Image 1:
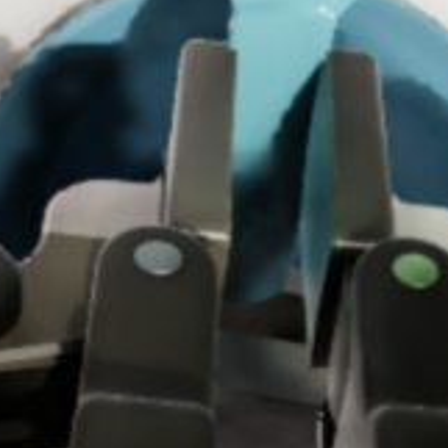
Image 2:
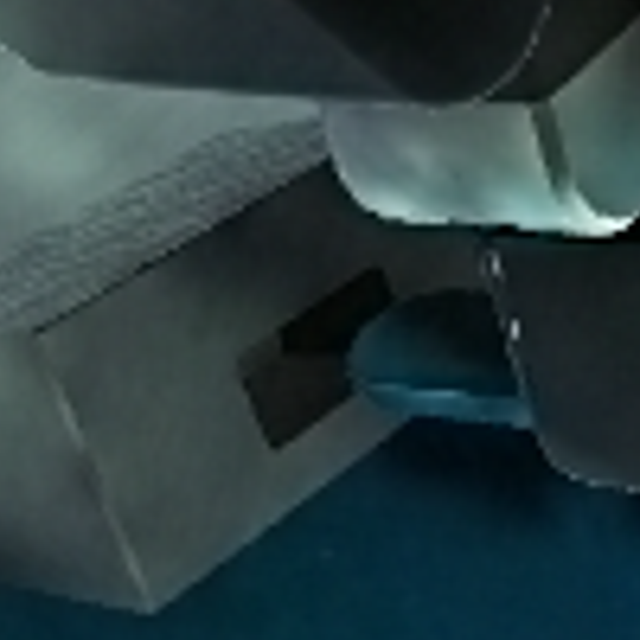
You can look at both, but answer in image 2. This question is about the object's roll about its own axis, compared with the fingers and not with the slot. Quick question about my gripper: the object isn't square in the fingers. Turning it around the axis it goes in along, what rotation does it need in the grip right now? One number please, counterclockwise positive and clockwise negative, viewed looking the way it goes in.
-4°

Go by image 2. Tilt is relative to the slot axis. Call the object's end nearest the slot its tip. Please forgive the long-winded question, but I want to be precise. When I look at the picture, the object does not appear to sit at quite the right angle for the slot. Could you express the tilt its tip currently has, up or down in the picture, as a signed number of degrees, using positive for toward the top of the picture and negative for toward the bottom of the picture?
+4°

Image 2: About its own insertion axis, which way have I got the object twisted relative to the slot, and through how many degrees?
Counterclockwise, through 11 degrees.

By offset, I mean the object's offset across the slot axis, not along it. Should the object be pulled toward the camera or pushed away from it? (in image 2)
pulled

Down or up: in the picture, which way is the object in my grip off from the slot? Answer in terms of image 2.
up

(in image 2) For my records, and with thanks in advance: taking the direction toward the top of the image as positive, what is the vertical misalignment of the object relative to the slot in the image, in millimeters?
+1.1 mm

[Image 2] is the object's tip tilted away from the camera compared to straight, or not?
no

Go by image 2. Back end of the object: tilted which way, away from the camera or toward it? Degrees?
Away from the camera, 3°

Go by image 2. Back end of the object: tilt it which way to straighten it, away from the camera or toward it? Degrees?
Toward the camera, 3°
